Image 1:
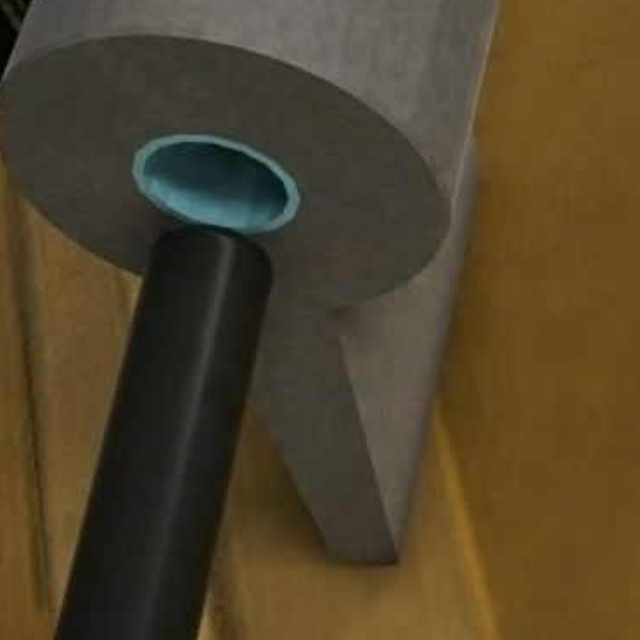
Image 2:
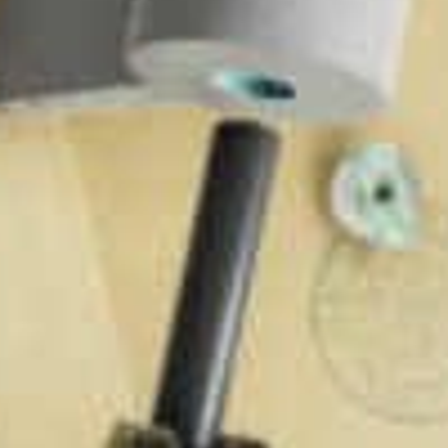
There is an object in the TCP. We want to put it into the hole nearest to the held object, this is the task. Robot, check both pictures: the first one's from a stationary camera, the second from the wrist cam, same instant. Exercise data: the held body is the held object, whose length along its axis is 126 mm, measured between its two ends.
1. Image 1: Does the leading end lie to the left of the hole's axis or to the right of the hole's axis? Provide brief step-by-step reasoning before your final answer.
Leading end at (214, 246), hole at (215, 185)
Gap along the axis ≈ 5.3 mm
Pushed straight in, it lands at (230, 194)
Its miss has a component of 17.0 px to the right
Scale that way ≈ 11.79 px/mm
Offset = 17.0 / 11.79 = 1.4 mm
So: Right

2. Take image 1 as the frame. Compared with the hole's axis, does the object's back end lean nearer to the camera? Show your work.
If it were straight, the object would be seen about 59° from end-on
It's seen about 62° from end-on
Its back end leans 62 - 59 = 3° further from the camera, so its leading end points nearer to the camera
So: No

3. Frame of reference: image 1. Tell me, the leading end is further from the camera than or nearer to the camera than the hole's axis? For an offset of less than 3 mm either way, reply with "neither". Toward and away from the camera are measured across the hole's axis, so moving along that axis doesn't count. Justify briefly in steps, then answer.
Image 1: leading end at (214, 246), hole at (215, 185)
Image 2: leading end at (249, 123), hole at (256, 87)
Let g be the gap along the axis, d the offset away from image 1's camera, and s the offset to the right in image 1
s ≈ 1.4 mm
In image 1 it looks 4.9 mm out along the axis: 0.84 g + 0.54 d = 4.9
In image 2 it looks 0.0 mm across the axis (right is positive): -0.91 d + 0.42 s = 0.0
Solving: g = 5.4 mm, d = 0.6 mm
So: neither

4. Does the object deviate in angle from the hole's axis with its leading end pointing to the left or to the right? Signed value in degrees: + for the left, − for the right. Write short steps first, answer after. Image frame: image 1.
Leading end at (214, 246)
30 mm back along its center line: (137, 586)
If it were straight, that would be at (118, 574)
The difference has a component of 21.4 px to the right
At about 13.15 px/mm, that's 21.4 / 13.15 = 1.6 mm
Its back end leans asin(1.6 / 30) = 3° that way, so its leading end points to the left
So: 3
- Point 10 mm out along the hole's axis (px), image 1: (185, 284)
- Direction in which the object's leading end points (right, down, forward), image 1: [0.21, -0.88, 0.43]
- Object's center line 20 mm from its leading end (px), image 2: (222, 254)
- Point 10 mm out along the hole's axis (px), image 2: (244, 151)
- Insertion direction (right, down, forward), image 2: [0.18, -0.97, 0.17]
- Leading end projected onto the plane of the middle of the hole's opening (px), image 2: (255, 90)
